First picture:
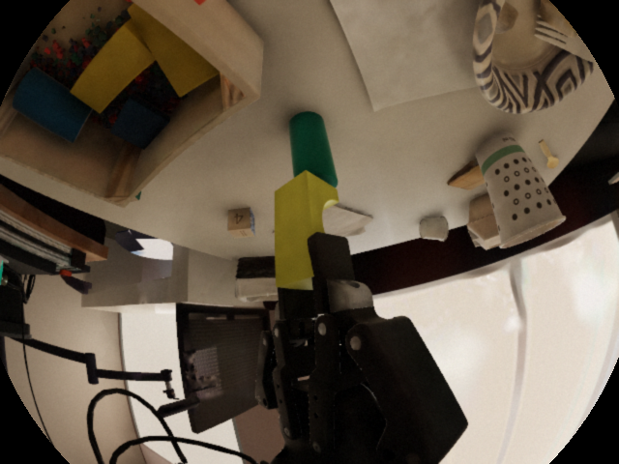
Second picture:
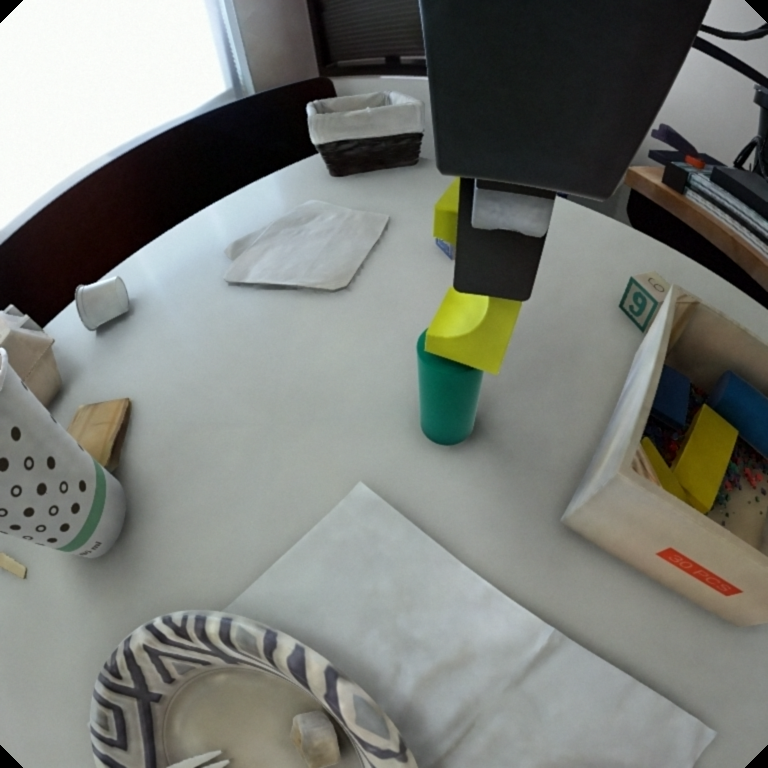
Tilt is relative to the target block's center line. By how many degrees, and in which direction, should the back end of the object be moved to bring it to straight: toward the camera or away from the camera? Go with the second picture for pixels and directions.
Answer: 1.9°, away from the camera

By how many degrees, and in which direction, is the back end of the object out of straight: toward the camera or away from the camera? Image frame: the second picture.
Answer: 1.9°, toward the camera

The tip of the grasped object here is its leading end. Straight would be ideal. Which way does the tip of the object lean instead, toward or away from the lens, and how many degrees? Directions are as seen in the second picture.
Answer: Away from the lens, 1.9°

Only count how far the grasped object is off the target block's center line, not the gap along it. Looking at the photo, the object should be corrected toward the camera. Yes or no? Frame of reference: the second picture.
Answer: Yes

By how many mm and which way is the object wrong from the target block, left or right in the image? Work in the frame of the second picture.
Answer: 7 mm right

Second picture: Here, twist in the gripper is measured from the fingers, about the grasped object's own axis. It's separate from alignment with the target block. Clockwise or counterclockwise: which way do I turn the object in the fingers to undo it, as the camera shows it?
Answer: counterclockwise

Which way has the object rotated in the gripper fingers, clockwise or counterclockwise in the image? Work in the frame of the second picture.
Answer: Clockwise

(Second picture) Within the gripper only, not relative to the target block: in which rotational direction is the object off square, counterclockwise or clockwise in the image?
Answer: Clockwise

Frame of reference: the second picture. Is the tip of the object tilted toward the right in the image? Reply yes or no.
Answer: no

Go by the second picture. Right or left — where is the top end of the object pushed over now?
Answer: It is pushed over to the right.

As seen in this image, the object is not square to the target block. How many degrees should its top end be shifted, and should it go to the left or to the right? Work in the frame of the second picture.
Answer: 4.3 degrees, to the left
